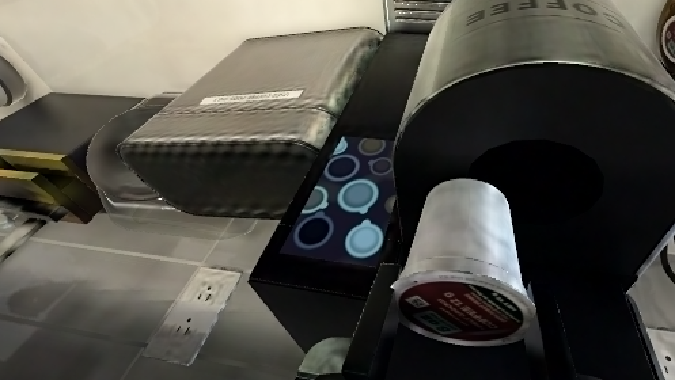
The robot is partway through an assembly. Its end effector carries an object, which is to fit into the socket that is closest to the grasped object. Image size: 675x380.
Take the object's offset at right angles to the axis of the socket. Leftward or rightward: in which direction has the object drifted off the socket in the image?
Leftward
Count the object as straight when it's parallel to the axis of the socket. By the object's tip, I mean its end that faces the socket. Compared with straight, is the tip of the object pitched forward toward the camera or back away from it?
The tip is pitched back away from the camera.
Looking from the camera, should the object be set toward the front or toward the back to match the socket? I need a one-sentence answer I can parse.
It should be set toward the front.
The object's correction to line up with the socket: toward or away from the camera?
Toward
